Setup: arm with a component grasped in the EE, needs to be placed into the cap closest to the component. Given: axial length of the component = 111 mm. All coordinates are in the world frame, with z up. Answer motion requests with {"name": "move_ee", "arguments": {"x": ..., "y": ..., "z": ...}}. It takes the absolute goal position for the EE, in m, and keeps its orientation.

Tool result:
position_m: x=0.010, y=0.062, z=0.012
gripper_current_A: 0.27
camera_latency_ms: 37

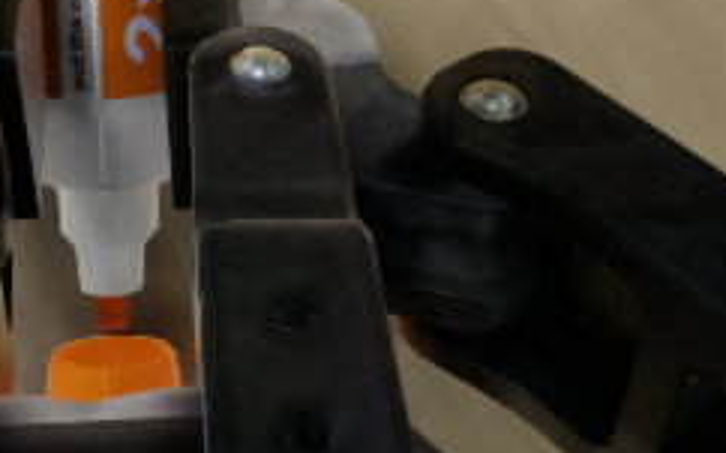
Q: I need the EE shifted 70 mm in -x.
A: {"name": "move_ee", "arguments": {"x": -0.060, "y": 0.062, "z": 0.012}}

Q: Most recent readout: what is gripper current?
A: 0.27 A
